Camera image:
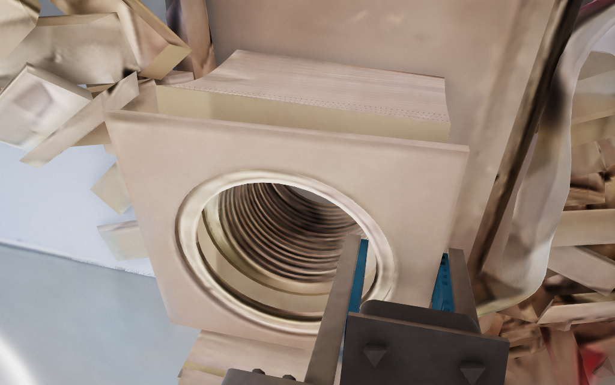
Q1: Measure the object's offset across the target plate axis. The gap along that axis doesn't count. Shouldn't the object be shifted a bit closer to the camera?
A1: No

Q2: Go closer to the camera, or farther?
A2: Farther.

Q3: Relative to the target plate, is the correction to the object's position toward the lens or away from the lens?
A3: Away from the lens

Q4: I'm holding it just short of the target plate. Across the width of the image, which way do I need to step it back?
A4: To the left.

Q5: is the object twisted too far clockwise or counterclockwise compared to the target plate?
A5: counterclockwise

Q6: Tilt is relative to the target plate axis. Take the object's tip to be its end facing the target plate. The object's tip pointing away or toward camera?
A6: toward

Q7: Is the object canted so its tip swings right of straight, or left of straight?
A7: Left

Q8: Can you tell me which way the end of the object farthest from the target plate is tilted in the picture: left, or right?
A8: Right

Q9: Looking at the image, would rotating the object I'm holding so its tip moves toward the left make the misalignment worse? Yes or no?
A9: Yes
